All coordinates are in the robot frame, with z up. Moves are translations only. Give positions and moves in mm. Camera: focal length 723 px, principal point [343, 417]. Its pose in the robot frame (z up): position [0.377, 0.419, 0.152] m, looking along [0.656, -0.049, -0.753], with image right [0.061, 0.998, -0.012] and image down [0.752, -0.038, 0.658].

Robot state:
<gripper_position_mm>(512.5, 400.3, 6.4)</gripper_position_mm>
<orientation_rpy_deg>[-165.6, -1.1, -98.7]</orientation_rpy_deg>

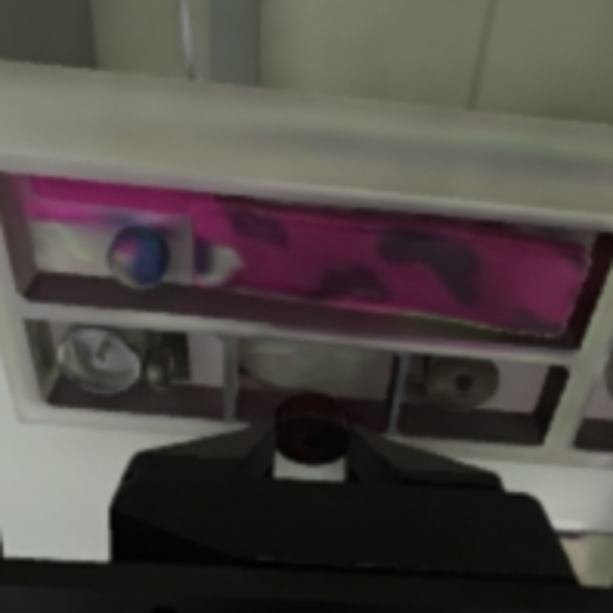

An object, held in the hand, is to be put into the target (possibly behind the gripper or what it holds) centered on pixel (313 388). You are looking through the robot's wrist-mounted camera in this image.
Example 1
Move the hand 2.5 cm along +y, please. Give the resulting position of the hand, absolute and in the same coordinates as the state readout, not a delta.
(512.5, 425.3, 6.4)
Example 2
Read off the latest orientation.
[-165.6, -1.1, -98.7]
